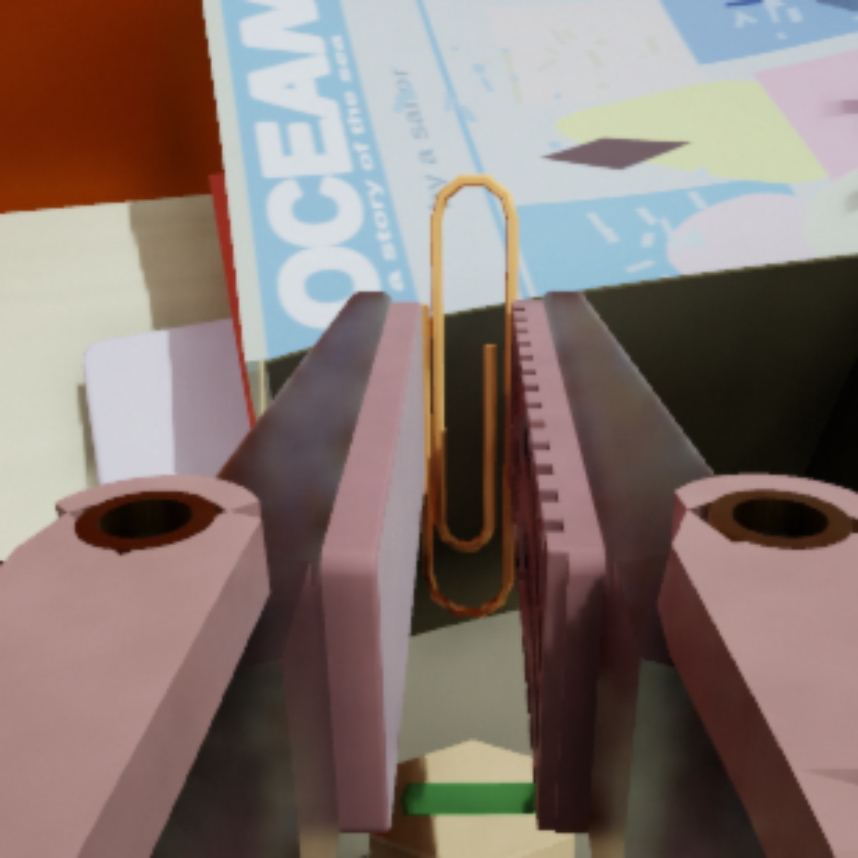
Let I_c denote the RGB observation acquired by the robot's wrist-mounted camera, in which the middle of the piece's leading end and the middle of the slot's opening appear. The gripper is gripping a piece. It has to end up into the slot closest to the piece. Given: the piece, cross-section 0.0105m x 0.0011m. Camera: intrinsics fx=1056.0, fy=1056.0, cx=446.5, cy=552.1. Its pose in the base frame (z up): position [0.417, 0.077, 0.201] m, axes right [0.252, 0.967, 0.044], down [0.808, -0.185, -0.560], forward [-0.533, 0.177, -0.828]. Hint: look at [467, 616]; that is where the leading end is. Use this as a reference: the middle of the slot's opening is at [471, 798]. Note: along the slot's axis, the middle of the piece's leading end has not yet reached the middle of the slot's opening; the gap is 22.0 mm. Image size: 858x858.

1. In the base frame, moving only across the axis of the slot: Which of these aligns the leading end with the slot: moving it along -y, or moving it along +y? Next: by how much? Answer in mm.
1 mm -y
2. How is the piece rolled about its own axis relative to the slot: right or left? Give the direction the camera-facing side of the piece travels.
Left
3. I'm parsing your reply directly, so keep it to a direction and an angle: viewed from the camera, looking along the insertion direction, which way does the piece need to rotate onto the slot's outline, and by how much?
counterclockwise 11.0°
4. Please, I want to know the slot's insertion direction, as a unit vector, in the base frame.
[0.57, -0.08, -0.82]
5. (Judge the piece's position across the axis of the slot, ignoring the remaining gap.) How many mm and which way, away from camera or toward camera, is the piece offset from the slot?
3 mm away from the camera.
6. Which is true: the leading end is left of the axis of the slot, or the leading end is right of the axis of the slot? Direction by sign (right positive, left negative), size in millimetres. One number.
0
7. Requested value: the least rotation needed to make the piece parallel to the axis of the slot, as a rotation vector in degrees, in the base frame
[1, 1, 1]
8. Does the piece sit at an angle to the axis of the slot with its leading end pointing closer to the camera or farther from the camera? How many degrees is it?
1.2 degrees closer
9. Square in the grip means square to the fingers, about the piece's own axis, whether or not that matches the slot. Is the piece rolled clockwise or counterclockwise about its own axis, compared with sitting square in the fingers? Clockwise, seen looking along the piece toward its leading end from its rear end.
Clockwise
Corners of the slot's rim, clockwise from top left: [407, 784], [536, 783], [539, 813], [404, 814]
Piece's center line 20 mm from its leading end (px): [467, 444]
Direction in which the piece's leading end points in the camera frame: [0.01, 0.94, 0.34]
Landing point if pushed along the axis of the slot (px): [472, 782]
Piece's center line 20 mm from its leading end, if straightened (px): [463, 445]
